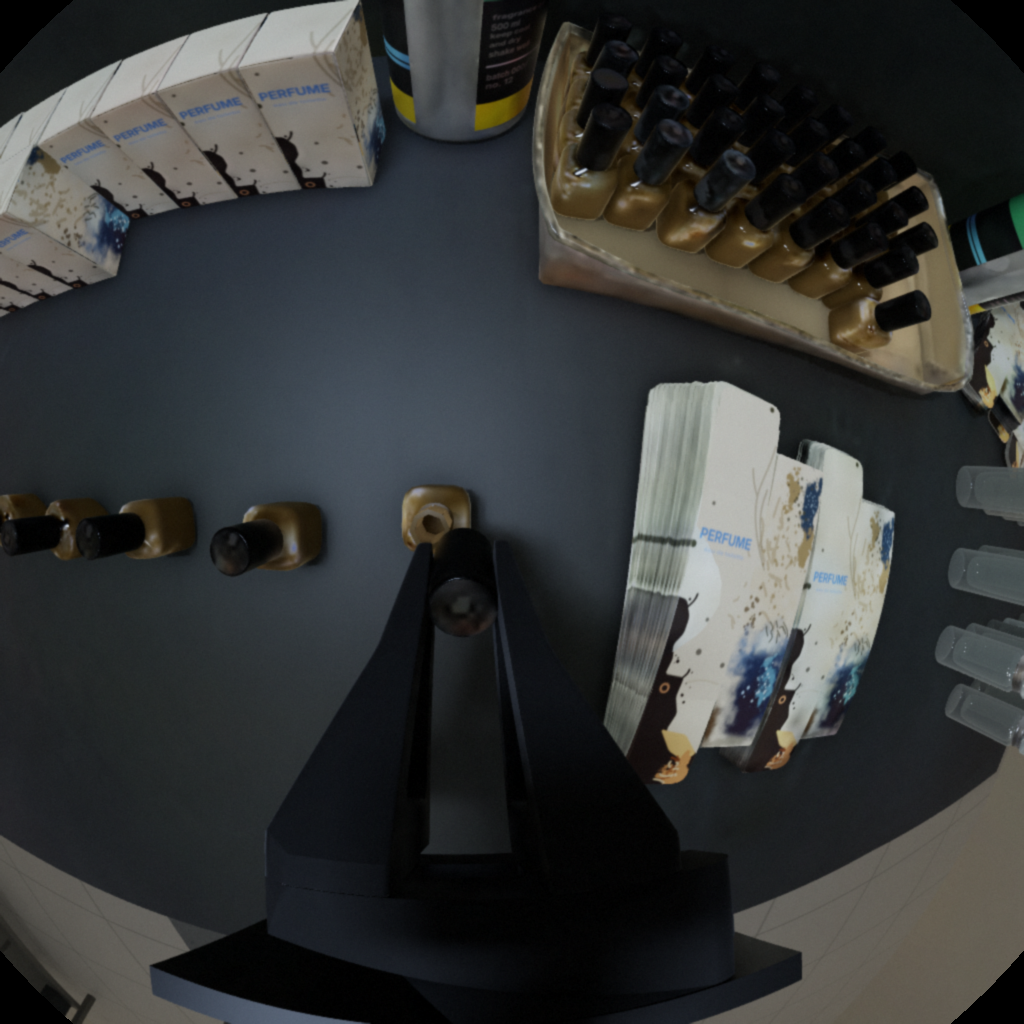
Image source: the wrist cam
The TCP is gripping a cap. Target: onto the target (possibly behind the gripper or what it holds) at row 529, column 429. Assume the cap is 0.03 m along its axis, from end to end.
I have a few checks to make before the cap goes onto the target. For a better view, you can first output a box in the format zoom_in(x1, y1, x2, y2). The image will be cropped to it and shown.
zoom_in(350, 460, 520, 630)
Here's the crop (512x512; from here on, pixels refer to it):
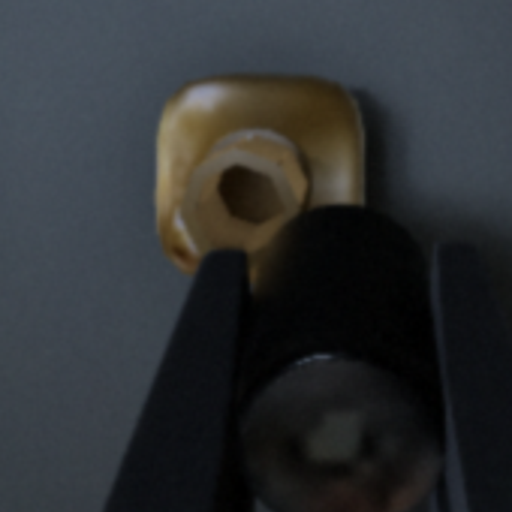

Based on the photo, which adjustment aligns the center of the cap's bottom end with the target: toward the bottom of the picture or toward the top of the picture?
Up

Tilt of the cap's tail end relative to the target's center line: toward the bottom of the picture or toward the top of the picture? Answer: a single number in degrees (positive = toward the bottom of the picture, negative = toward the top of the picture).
+14

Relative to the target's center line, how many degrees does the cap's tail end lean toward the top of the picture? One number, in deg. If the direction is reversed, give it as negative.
-14

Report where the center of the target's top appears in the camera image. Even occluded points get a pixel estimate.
[238, 210]

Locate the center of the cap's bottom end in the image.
[342, 282]

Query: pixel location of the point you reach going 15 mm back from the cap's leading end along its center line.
[341, 356]

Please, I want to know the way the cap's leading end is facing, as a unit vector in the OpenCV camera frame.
[-0.09, -0.31, 0.95]

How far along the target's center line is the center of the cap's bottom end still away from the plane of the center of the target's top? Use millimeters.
Hard to tell when looking along the axis: probably 0 to 13 mm. A side view would settle it.

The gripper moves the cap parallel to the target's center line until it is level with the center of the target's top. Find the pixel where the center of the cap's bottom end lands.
[342, 264]

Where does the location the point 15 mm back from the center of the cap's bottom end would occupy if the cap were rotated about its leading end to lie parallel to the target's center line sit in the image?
[342, 312]
